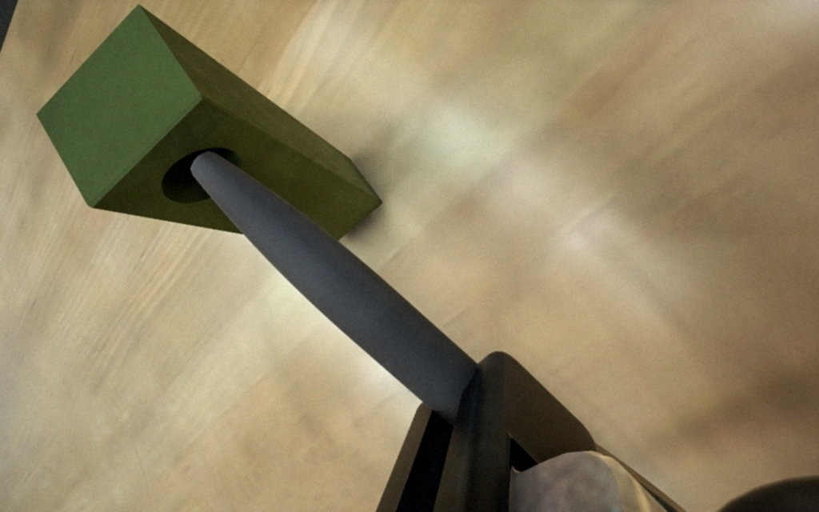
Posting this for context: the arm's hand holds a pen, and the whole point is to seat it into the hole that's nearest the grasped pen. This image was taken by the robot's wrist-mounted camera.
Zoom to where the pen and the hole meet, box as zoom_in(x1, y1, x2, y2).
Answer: zoom_in(110, 0, 430, 320)
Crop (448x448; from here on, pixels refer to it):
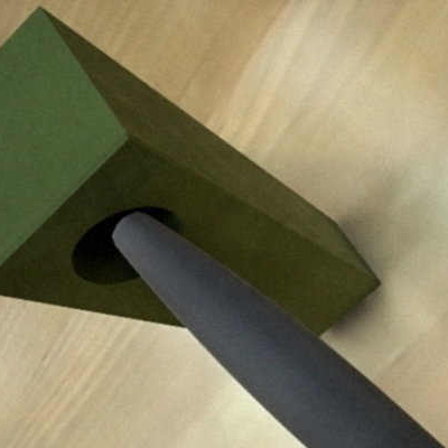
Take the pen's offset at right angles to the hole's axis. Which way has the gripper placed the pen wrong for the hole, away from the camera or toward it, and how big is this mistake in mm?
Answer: Toward the camera, 7.9 mm.
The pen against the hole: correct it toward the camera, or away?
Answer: away
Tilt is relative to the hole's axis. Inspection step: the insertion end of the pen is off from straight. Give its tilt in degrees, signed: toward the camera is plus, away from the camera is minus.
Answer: 13°
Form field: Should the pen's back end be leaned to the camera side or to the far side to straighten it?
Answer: The back end should be leaned 13° to the camera side.
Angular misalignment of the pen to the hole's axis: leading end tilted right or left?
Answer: left
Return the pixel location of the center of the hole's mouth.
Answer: [130, 247]
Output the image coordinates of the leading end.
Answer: [125, 224]
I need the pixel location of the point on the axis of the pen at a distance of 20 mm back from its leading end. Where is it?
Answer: [270, 351]
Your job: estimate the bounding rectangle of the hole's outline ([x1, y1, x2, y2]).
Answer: [71, 206, 183, 284]
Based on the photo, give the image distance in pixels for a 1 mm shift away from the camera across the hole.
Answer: 5.2
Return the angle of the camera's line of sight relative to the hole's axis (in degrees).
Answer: 55
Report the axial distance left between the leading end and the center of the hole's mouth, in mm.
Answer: 2.7
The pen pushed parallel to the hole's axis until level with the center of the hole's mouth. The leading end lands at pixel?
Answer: [112, 205]
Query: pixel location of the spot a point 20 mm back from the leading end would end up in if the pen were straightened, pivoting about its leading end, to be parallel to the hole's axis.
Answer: [223, 374]
